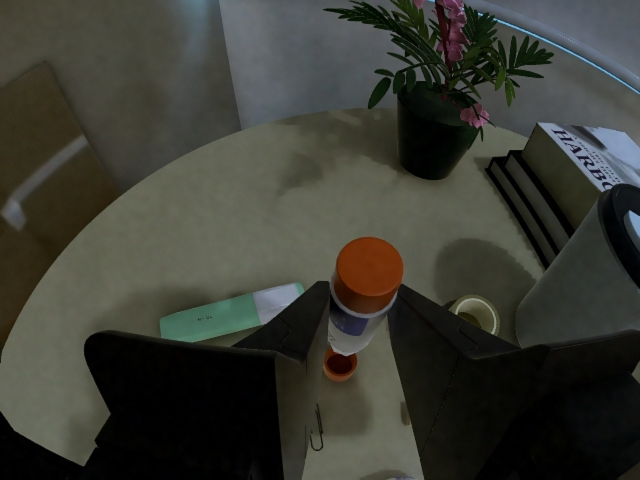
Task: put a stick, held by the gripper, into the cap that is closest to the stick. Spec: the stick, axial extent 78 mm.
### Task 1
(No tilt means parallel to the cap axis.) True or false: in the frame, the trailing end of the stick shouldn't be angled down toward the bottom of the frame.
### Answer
True

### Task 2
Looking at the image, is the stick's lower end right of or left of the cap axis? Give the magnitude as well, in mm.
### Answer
1 mm left

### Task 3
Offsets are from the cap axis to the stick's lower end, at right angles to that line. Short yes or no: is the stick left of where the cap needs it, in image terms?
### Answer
Yes

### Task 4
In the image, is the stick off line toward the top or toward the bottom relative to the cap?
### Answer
Toward the bottom

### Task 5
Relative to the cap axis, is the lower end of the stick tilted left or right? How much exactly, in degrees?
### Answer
0°

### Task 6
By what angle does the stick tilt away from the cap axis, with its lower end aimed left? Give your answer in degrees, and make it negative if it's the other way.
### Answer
0

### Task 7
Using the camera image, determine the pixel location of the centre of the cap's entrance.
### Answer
[340, 360]

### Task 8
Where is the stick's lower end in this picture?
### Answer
[346, 339]

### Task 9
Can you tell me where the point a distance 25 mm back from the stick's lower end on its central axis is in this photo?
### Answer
[351, 324]

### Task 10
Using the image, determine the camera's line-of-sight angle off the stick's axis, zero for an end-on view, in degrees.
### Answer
15

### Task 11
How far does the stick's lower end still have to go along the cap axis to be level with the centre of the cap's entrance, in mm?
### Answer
Unclear from nearly end-on: probably 39 to 61 mm. A side view would help.

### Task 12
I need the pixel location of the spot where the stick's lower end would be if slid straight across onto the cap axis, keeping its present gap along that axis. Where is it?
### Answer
[348, 332]

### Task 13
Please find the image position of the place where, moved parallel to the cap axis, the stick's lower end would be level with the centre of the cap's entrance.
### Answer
[338, 365]

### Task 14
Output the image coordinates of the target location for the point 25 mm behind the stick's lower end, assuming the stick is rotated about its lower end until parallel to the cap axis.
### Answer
[351, 320]
